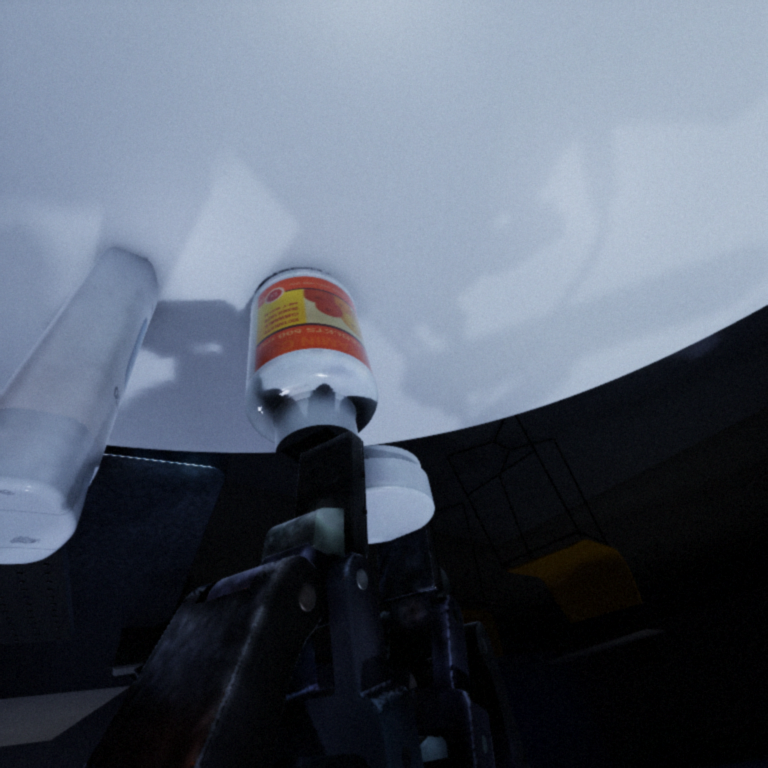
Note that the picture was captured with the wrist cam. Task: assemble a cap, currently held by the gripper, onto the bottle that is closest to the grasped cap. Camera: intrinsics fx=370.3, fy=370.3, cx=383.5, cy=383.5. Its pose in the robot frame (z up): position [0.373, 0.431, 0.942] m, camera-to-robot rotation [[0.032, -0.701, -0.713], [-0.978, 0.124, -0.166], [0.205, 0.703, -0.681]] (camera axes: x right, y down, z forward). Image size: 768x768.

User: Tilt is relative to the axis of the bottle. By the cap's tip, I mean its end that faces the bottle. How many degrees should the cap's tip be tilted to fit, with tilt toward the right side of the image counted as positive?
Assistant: -5°

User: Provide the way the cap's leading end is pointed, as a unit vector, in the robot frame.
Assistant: [-0.02, -0.08, -1.00]

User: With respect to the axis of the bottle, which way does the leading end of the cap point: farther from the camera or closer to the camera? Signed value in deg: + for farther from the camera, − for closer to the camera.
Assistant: 1

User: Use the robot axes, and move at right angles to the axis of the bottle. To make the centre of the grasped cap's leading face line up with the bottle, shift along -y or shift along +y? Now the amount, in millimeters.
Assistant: +y, 17.7 mm

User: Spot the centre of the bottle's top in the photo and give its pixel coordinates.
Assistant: [318, 451]

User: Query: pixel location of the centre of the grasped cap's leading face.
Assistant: [371, 475]

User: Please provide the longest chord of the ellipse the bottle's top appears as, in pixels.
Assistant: 85 px

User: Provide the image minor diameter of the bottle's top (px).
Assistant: 48 px

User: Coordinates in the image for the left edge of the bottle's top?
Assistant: [276, 458]

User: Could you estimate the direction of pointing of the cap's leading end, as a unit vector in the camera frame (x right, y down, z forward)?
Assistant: [-0.13, -0.70, 0.71]

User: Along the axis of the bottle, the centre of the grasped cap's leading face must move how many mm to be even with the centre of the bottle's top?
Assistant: 14.9 mm

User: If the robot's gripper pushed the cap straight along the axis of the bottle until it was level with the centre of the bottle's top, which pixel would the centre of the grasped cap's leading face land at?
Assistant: [364, 442]
